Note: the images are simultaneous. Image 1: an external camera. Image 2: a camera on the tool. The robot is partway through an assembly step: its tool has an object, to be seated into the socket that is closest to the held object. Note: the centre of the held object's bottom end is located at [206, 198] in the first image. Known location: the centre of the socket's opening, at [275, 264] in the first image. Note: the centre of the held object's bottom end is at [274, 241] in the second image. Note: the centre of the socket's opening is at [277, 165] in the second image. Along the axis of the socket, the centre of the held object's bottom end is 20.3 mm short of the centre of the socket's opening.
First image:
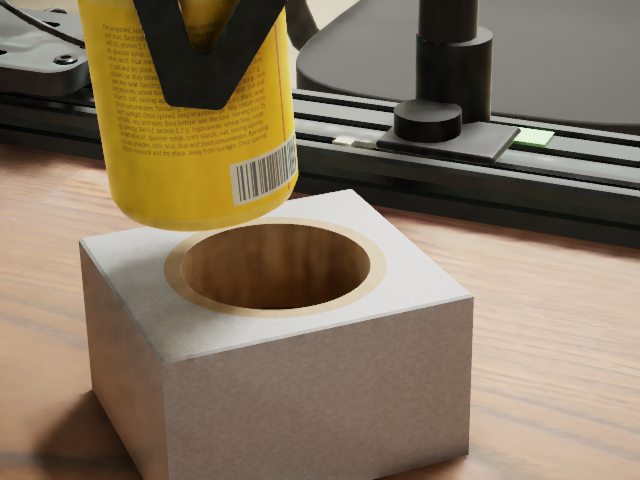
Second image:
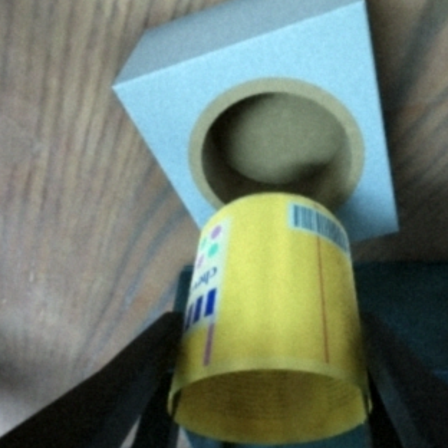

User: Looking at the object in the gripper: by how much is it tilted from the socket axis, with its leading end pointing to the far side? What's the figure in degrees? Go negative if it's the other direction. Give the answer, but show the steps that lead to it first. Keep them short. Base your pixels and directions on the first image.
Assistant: If it were straight, the object would be seen about 66° from end-on
It's seen about 67° from end-on
Its back end leans 67 - 66 = 1° to the far side, so its leading end points to the near side
So: -1
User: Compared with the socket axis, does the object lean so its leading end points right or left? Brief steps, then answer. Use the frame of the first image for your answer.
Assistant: Leading end at [206, 198]
50 mm back along its center line: [184, 18]
If it were straight, that would be at [197, 17]
The difference has a component of 13.6 px left
At about 3.95 px/mm, that's 13.6 / 3.95 = 3.4 mm
Its back end leans asin(3.4 / 50) = 4° that way, so its leading end points right
So: Right
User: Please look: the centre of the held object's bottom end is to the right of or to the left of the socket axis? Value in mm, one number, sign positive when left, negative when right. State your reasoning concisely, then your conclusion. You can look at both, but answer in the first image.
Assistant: Leading end at [206, 198], socket at [275, 264]
Gap along the axis ≈ 20.3 mm
Pushed straight in, it lands at [210, 265]
Its miss has a component of 65.3 px left
Scale that way ≈ 3.65 px/mm
Offset = 65.3 / 3.65 = 17.9 mm
So: 17.9
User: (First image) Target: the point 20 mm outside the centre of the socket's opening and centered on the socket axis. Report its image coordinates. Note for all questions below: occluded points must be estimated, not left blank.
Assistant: [273, 197]
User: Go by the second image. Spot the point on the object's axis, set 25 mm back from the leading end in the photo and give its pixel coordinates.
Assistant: [273, 297]
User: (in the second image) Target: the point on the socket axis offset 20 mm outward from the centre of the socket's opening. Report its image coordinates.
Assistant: [277, 199]
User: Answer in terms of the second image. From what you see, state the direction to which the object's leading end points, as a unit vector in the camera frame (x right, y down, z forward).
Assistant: [-0.02, -0.80, 0.61]
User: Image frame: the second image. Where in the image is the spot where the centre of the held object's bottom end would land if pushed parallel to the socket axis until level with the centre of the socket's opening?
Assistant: [275, 206]
